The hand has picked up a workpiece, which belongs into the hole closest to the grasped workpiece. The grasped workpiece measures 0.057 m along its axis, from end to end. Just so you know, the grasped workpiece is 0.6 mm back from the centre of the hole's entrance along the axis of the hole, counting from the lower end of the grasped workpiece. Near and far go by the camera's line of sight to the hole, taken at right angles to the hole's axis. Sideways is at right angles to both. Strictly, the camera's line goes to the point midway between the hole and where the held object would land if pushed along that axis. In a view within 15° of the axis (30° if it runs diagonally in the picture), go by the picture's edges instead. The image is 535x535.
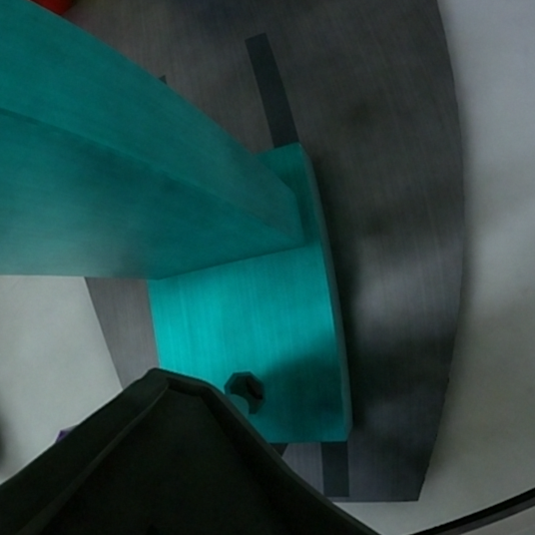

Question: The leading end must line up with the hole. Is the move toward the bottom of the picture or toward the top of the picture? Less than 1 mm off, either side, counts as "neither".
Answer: up

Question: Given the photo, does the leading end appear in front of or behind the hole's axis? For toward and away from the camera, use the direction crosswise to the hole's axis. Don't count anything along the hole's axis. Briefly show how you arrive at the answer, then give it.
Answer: Leading end at (240, 406), hole at (244, 393)
Gap along the axis ≈ 0.6 mm
Pushed straight in, it lands at (241, 405)
Its miss has a component of 8.7 px away from the viewer
Scale that way ≈ 3.35 px/mm
Offset = 8.7 / 3.35 = 2.6 mm
Final answer: behind

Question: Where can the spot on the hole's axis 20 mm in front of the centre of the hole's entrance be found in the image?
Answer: (208, 413)

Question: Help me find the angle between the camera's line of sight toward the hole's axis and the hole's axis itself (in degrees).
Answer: 26

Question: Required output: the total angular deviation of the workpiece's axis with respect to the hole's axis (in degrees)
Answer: 1
